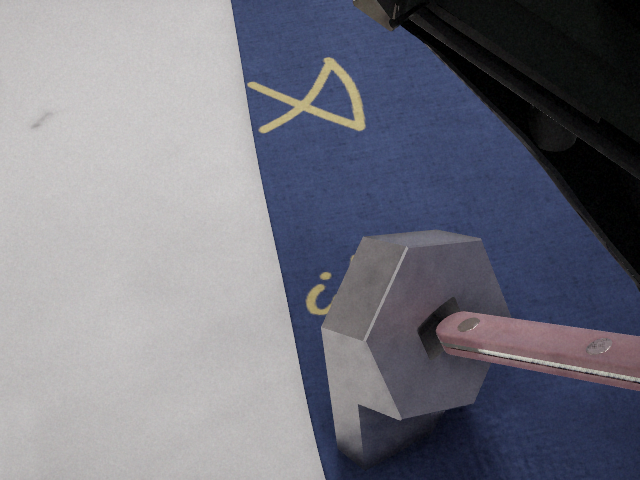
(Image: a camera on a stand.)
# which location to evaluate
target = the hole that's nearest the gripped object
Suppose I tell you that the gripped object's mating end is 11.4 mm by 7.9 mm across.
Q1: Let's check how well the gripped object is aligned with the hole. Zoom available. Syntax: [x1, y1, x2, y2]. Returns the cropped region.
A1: [390, 260, 540, 410]
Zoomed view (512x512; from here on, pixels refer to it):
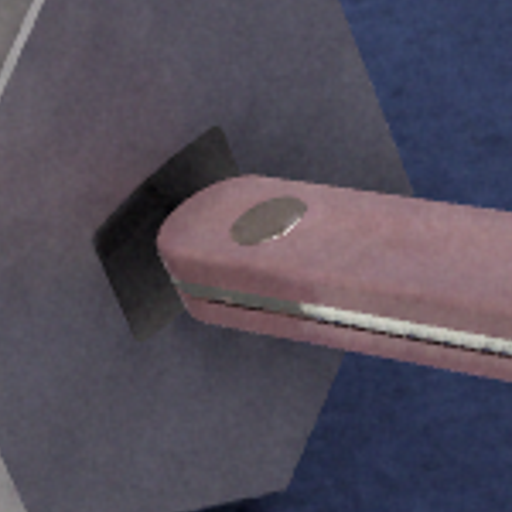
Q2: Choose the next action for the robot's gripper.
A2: Swing the gripped object's back end 5° down in the image and 4° away from the camera, pivoting on its leading end. Then push it straight in.
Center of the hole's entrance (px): x=178, y=233
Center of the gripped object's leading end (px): x=191, y=242
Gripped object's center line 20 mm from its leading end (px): x=359, y=270
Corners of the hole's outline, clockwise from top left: x=87, y=231, x=217, y=116, x=266, y=236, x=140, y=352
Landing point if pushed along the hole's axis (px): x=182, y=239
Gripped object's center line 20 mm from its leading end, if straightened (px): x=366, y=293
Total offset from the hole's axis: 1 mm
